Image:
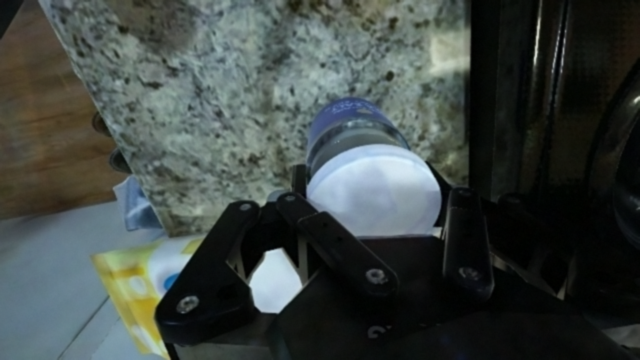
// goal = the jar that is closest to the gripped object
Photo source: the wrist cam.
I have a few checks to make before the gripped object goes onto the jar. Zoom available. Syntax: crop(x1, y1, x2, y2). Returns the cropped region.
crop(260, 120, 470, 330)
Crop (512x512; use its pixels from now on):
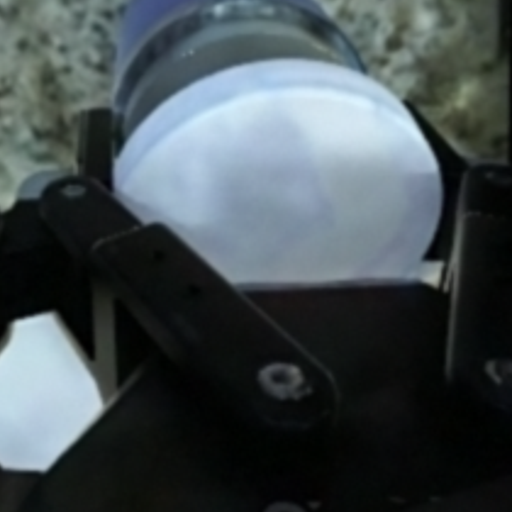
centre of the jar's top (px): [249, 156]
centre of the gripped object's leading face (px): [264, 199]
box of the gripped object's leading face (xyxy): [107, 59, 423, 308]
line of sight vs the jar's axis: 28.0°
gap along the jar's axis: 14.8 mm
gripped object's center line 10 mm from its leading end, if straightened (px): [273, 225]
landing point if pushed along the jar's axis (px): [253, 167]

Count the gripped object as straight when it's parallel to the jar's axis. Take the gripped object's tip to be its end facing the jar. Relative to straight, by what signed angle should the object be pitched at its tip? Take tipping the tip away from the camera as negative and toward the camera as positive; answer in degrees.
-9.0°

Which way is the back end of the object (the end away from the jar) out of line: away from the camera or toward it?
Away from the camera

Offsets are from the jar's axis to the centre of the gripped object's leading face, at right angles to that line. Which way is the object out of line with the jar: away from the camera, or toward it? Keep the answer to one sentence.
It is out of line away from the camera.
